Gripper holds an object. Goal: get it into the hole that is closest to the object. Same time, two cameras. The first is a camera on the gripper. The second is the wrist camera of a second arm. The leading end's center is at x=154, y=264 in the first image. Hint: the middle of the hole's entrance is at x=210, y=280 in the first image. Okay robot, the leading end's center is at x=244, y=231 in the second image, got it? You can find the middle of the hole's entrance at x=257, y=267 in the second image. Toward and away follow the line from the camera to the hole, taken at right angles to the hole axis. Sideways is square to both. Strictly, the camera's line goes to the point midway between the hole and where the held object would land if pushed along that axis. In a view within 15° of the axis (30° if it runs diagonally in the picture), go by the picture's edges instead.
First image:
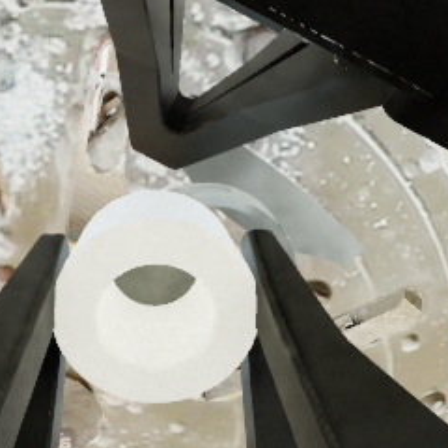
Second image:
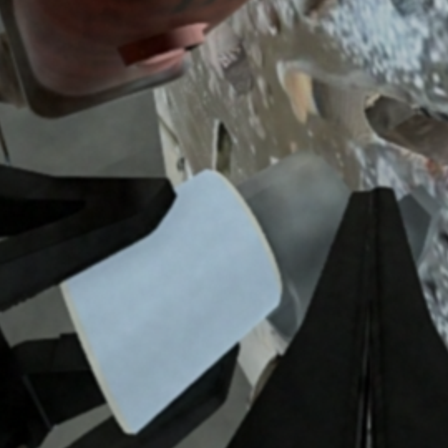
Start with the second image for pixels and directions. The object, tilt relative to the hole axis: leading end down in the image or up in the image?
Up
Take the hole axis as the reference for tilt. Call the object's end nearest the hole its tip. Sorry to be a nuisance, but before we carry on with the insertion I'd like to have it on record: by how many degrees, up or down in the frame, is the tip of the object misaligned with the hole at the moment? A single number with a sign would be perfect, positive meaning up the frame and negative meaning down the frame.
+3°
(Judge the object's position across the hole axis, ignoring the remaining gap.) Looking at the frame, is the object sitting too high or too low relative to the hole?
Too high
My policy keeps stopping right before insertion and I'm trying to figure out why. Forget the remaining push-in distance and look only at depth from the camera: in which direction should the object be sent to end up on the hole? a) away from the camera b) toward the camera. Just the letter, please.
a
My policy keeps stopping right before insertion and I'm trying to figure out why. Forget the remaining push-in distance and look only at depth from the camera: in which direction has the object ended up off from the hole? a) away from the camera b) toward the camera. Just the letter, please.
b
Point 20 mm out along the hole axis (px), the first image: x=214, y=312
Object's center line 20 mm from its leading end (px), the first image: x=155, y=294
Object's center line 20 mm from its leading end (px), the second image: x=156, y=295
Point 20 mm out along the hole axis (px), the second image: x=175, y=327
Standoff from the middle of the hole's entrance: 1.6 mm
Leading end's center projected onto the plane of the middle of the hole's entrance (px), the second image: x=250, y=227
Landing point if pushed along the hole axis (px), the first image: x=155, y=262
